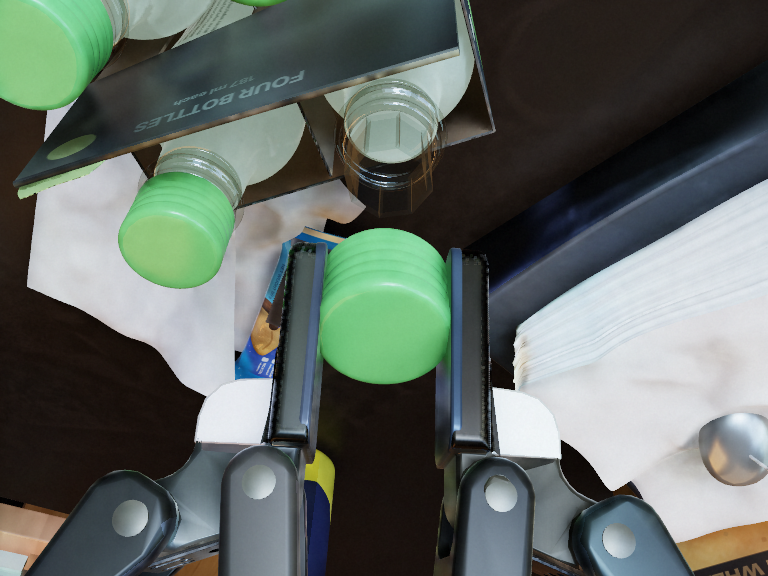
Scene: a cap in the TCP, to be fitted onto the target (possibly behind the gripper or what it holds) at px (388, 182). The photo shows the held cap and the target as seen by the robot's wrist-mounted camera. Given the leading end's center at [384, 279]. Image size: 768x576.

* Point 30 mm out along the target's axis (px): [384, 267]
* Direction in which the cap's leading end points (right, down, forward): [0.01, -0.62, 0.78]
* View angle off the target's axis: 33°
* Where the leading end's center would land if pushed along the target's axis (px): [388, 198]

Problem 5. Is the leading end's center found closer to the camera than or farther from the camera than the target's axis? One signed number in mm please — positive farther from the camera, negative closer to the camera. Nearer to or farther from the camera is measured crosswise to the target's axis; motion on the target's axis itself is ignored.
4.5

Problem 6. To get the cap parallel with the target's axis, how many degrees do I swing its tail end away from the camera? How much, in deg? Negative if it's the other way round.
3

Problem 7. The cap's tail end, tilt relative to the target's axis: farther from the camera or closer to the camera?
Closer
